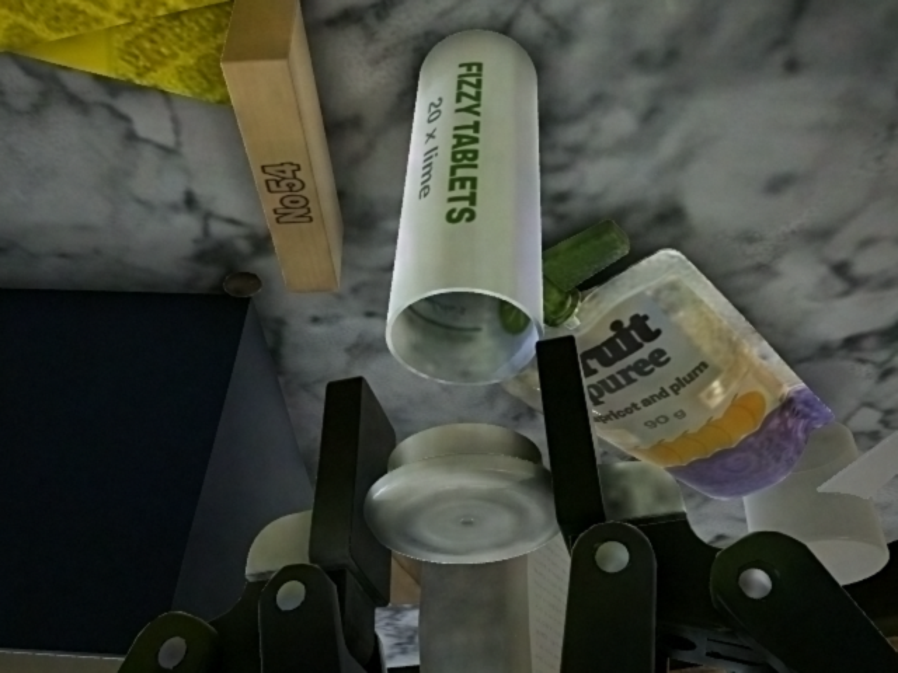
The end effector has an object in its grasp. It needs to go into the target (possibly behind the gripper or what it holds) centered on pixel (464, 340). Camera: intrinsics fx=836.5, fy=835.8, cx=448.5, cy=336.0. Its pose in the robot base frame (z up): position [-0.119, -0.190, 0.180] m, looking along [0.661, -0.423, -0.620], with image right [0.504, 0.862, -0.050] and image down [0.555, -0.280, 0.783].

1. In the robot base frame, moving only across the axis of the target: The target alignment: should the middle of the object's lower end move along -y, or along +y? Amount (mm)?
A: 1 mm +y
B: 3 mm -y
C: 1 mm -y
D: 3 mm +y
D

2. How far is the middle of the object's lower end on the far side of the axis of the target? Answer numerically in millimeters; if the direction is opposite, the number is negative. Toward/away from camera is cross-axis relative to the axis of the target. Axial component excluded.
7

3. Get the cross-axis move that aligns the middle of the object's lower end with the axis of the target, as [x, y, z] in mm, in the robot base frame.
[-6.5, 2.5, 0.0]

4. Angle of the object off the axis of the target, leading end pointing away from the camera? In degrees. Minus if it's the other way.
1

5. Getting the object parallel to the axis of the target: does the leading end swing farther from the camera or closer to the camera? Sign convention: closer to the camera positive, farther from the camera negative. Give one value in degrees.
1

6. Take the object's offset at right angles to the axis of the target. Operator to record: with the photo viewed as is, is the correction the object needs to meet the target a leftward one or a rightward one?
Leftward

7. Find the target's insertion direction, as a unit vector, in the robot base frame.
[0.00, 0.00, -1.00]

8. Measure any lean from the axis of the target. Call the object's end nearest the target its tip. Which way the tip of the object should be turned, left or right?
It should be turned to the right.

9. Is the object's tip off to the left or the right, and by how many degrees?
The left, 4°

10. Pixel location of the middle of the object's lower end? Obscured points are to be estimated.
[465, 465]

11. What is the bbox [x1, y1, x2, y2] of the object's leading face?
[388, 423, 542, 502]

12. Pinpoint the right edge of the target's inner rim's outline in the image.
[539, 343]

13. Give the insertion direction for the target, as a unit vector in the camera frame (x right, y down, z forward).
[0.05, -0.78, 0.62]

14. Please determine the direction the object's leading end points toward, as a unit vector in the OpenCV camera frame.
[-0.02, -0.77, 0.63]

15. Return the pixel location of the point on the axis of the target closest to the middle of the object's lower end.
[459, 445]

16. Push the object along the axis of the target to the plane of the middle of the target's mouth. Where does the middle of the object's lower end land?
[469, 362]
